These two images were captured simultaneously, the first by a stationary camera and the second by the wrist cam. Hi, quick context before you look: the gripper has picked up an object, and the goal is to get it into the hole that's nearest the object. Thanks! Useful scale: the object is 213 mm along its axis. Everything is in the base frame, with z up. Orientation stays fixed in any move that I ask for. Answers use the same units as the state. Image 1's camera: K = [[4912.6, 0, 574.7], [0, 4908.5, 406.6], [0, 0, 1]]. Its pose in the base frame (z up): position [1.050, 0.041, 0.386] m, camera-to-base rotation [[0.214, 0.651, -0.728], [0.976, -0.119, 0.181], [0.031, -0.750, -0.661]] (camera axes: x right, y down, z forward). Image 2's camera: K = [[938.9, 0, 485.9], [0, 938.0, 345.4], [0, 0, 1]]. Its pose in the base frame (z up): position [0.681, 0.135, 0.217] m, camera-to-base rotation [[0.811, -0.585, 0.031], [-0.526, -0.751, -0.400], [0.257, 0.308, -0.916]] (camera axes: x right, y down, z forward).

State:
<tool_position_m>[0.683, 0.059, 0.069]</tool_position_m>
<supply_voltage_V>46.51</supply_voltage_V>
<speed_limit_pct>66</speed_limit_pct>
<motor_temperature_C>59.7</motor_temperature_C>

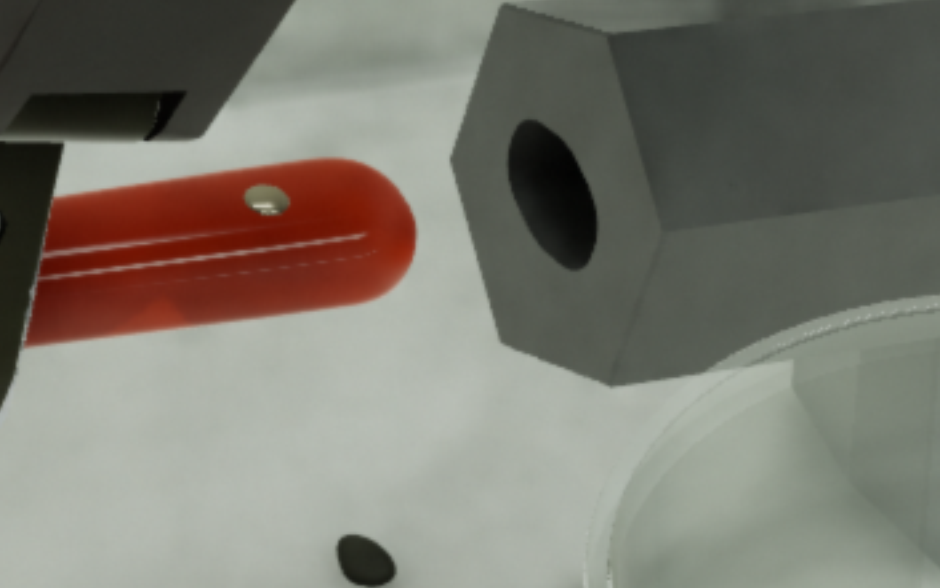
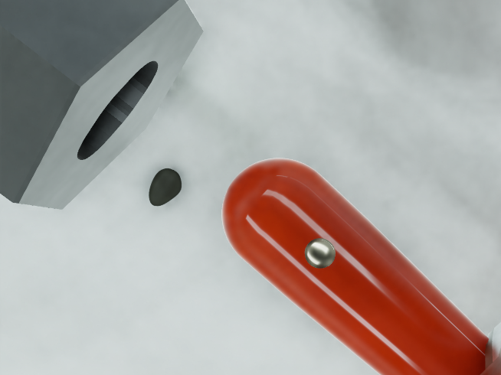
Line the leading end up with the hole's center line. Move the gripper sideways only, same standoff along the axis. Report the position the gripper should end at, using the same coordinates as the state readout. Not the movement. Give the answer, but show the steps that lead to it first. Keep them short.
Now at [0.683, 0.059, 0.069]
Move by [-0.003, -0.001, -0.002]
x: 0.683 - 0.003 = 0.680
y: 0.059 - 0.001 = 0.058
z: 0.069 - 0.002 = 0.067
So: [0.680, 0.058, 0.067]
